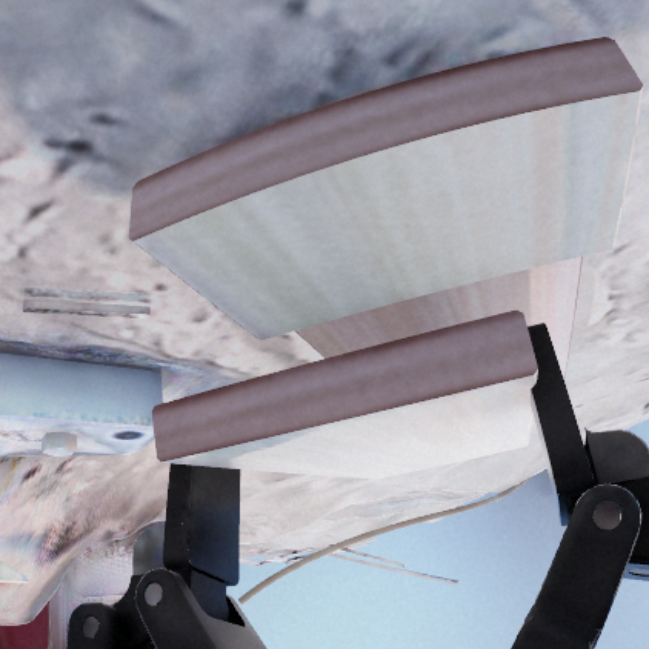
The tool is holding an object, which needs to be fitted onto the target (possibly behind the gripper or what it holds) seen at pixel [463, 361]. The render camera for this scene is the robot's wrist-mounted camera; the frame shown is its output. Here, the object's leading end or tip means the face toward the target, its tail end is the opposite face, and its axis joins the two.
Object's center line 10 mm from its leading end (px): [417, 446]
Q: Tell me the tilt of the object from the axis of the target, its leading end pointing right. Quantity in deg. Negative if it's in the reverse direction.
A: -0.6
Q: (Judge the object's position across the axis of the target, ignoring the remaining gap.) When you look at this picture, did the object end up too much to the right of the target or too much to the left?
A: left
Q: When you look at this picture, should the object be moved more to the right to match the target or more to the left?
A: right
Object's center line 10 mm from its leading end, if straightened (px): [416, 446]
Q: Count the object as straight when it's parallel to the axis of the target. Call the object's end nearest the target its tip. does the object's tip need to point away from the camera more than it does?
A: yes
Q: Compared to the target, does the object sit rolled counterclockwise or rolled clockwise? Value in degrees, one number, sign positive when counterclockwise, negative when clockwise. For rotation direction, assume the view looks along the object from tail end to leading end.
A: 0.4
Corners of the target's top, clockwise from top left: [235, 282], [594, 183], [562, 399], [408, 435]
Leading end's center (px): [411, 417]
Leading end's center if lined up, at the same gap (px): [472, 402]
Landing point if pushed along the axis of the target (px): [403, 377]
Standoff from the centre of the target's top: 14.4 mm
